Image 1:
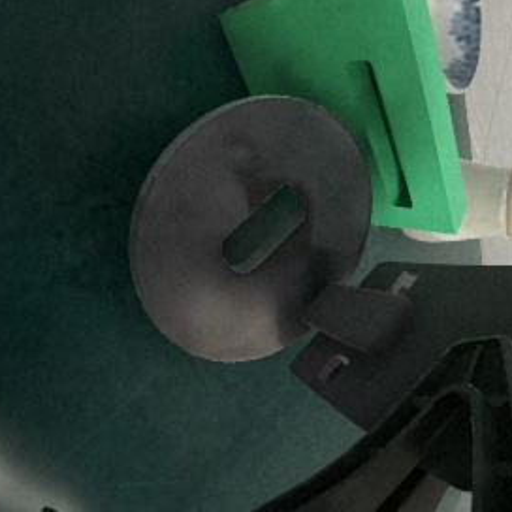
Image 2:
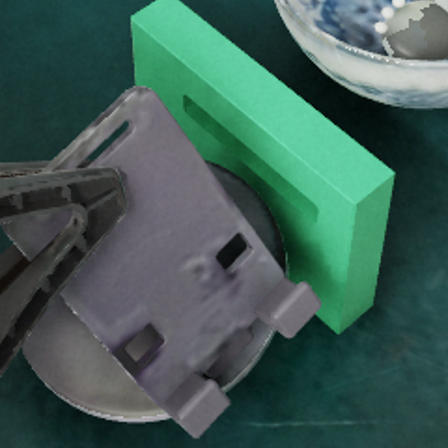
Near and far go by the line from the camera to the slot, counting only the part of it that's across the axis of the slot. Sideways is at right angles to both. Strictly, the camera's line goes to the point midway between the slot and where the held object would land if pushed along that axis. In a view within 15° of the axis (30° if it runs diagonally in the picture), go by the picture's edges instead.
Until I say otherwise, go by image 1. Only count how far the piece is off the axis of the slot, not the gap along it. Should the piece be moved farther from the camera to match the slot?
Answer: No
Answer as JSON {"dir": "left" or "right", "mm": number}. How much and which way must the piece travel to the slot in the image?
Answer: {"dir": "right", "mm": 3.8}
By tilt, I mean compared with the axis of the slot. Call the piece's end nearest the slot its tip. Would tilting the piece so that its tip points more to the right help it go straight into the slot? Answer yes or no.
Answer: no
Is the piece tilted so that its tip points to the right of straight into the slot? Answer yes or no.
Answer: yes
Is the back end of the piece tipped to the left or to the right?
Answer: left
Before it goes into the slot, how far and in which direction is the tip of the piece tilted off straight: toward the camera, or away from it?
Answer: 11.1° toward the camera
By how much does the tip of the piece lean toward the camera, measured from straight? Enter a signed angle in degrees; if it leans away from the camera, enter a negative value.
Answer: 11.1°
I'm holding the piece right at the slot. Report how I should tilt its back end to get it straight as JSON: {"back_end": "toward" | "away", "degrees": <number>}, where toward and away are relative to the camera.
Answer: {"back_end": "toward", "degrees": 11.1}
